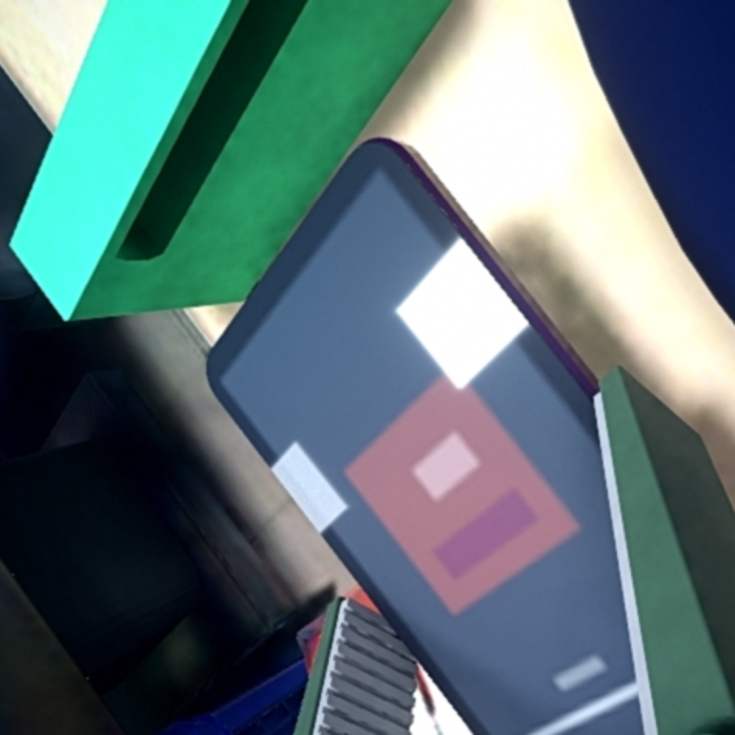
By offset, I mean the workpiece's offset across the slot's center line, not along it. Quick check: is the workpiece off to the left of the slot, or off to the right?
It's off to the left.
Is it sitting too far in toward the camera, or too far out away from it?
Too far in toward the camera
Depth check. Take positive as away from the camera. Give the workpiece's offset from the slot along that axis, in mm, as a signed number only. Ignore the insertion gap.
-5.5
